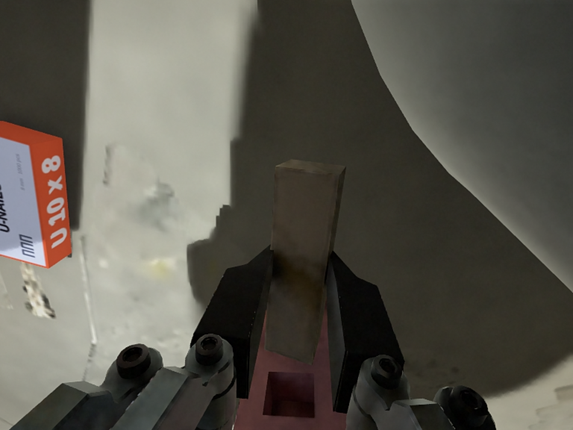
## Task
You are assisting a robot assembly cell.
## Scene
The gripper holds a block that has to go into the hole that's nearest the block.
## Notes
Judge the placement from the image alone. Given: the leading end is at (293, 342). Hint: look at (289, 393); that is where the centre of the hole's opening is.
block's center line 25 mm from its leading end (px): (298, 298)
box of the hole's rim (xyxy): [262, 371, 314, 418]
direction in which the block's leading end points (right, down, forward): [-0.08, 0.93, 0.35]
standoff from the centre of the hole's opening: 35 mm
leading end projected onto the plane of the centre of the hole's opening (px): (296, 386)
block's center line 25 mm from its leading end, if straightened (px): (290, 303)
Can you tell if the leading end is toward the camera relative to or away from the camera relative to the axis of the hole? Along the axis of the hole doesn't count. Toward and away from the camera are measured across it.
away
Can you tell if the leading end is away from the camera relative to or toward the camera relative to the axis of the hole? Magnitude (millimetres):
3 mm away
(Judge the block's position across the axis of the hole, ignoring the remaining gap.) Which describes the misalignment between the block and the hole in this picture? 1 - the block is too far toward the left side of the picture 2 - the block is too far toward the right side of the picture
2
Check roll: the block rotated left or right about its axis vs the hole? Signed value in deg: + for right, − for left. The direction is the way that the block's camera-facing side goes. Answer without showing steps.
-13.6
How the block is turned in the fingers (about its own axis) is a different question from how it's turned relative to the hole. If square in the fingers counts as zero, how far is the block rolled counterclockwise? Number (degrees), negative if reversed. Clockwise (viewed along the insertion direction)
-13.3
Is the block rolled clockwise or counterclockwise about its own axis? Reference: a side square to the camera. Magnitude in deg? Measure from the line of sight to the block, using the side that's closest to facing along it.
11.6° clockwise
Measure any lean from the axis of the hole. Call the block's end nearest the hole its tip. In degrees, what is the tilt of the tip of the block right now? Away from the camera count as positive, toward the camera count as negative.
-6.4°
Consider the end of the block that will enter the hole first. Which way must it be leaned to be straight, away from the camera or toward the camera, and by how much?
Away from the camera, 6.4°
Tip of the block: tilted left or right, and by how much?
Left by 7.9°
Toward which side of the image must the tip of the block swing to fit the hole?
Right
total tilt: 10.1°
